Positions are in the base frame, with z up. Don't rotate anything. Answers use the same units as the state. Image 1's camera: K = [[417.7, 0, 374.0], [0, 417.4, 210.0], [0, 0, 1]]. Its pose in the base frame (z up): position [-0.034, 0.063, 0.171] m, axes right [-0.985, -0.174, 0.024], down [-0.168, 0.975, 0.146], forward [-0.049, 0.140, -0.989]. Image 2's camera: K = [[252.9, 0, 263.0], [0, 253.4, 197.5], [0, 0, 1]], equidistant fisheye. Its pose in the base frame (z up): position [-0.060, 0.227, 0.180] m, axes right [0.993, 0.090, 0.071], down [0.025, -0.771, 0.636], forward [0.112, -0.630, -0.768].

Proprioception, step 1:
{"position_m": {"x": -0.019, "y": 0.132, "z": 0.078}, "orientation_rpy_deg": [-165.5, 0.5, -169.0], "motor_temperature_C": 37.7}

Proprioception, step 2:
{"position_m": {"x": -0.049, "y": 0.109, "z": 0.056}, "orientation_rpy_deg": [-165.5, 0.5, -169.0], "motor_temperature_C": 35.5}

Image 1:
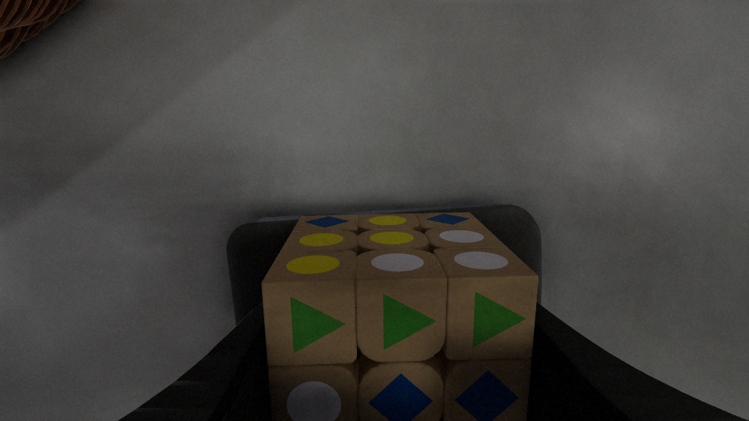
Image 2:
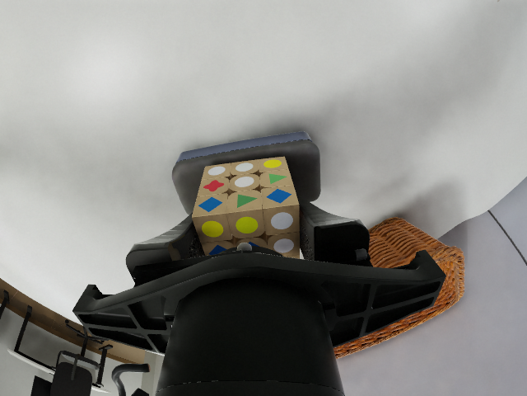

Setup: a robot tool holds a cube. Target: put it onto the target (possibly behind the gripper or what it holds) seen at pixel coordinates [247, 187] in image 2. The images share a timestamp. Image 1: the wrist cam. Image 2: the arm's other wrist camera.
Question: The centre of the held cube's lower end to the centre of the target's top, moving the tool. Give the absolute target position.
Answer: {"x": -0.051, "y": 0.111, "z": 0.050}
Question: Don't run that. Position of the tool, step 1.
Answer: {"x": -0.019, "y": 0.132, "z": 0.078}
